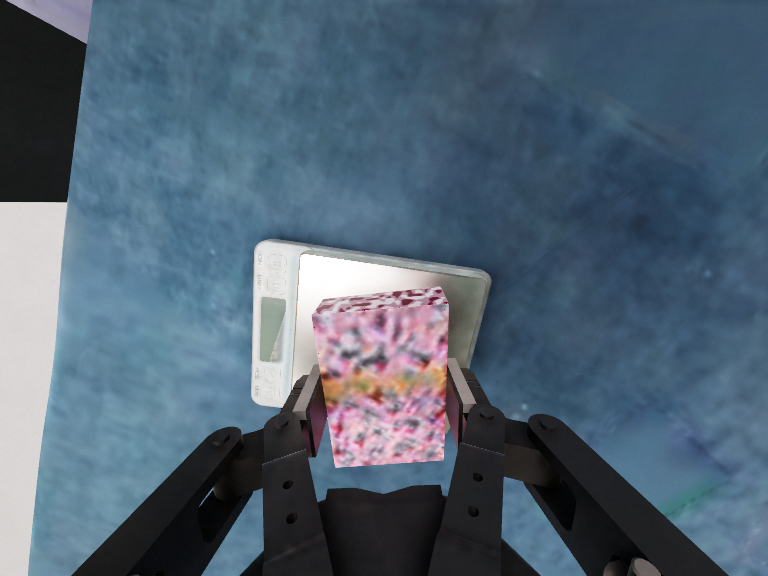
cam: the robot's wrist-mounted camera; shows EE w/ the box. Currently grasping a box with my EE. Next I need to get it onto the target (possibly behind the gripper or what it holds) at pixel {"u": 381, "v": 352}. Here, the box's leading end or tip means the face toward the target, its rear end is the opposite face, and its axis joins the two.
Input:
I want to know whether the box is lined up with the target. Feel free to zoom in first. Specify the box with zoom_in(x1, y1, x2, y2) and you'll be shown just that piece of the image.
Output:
zoom_in(230, 216, 590, 576)
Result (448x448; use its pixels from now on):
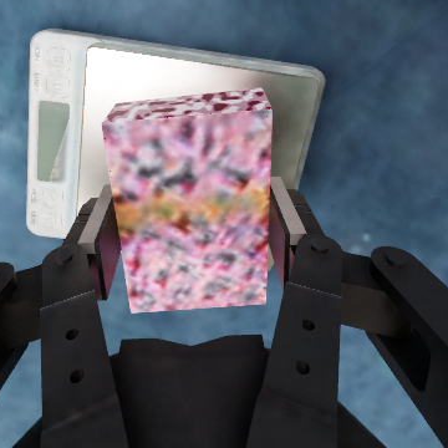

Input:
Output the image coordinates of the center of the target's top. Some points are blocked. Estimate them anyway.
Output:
(188, 169)

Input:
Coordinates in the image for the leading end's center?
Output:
(193, 193)

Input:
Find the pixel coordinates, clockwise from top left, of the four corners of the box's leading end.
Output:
(110, 96), (262, 87), (259, 270), (139, 276)

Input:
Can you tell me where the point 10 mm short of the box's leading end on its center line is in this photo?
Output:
(193, 210)

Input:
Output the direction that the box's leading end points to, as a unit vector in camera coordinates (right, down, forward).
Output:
[-0.01, -0.38, 0.92]

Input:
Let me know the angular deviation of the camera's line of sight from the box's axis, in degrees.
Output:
39

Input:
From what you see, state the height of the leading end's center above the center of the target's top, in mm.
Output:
13

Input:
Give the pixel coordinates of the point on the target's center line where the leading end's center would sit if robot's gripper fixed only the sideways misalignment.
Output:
(187, 185)

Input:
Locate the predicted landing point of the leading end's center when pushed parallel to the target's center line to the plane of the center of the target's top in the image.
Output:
(193, 177)

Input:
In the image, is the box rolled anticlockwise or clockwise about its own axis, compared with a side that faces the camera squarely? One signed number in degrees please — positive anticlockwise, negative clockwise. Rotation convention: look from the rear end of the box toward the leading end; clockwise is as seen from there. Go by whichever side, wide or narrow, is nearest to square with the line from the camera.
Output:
3

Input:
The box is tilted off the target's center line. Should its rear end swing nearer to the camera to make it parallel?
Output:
Yes

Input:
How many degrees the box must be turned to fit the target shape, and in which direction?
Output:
12° clockwise

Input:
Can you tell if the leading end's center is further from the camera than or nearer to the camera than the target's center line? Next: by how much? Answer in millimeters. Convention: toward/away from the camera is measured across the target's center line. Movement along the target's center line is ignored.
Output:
4 mm further

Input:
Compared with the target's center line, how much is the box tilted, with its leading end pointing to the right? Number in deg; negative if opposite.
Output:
-1

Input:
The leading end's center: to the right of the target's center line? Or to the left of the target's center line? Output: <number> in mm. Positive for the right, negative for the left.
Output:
2

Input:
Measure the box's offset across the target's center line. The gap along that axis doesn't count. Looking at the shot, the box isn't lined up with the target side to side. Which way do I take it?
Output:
Left

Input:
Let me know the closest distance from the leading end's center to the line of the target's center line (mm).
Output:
5
